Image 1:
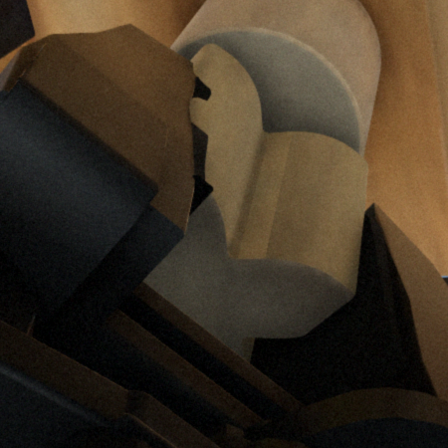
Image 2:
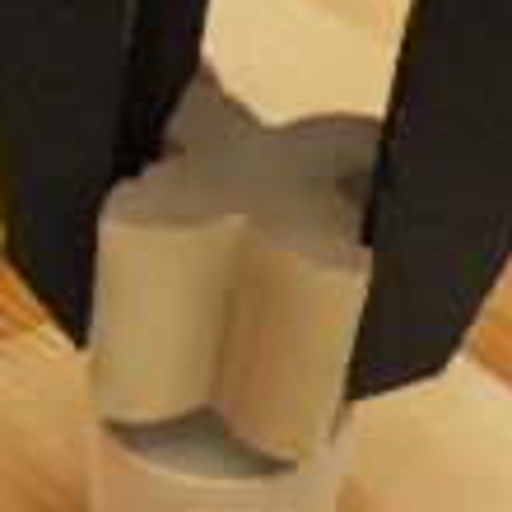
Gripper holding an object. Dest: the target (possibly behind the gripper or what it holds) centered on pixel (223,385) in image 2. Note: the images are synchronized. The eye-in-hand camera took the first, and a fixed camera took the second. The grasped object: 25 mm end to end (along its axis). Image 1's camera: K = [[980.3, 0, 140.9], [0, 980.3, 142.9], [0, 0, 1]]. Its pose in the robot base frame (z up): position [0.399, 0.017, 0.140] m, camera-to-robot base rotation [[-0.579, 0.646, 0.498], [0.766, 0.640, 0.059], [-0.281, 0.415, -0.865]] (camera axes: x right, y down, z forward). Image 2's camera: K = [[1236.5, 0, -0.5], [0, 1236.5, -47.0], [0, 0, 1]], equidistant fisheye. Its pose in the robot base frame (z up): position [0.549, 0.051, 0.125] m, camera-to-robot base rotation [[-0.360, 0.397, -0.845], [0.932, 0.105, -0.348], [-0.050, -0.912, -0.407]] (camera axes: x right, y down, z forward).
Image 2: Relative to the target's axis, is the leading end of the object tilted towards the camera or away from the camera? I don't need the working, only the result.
Away
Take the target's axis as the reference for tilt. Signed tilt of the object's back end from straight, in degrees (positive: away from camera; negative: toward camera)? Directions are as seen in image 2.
-3°
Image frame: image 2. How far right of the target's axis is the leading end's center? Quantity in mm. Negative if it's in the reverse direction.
-0.2
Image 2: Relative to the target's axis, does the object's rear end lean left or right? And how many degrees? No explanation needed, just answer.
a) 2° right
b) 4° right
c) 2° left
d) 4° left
b
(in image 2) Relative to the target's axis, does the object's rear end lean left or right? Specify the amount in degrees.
Right, 4°
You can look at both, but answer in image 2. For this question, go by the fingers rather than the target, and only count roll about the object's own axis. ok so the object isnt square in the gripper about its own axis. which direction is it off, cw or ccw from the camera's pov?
ccw
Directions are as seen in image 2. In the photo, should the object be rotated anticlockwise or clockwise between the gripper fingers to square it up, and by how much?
It should be rotated 2° clockwise between the fingers.
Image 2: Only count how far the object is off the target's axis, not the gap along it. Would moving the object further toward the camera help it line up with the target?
No
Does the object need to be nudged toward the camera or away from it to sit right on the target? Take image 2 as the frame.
Away from it
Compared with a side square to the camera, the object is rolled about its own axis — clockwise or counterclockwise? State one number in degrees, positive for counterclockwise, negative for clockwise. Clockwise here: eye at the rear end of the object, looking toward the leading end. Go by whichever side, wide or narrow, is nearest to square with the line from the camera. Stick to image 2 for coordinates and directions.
-5
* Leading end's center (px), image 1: (228, 168)
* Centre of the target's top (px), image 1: (246, 137)
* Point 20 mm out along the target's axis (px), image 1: (211, 214)
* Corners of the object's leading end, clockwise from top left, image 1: (209, 37), (374, 163), (244, 283), (94, 172)
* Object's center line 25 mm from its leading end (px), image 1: (188, 296)
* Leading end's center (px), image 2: (224, 358)
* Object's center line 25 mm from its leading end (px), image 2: (257, 169)
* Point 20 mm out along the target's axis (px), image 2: (234, 241)
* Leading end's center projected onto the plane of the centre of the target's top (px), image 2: (220, 397)
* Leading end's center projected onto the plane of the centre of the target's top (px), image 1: (237, 148)
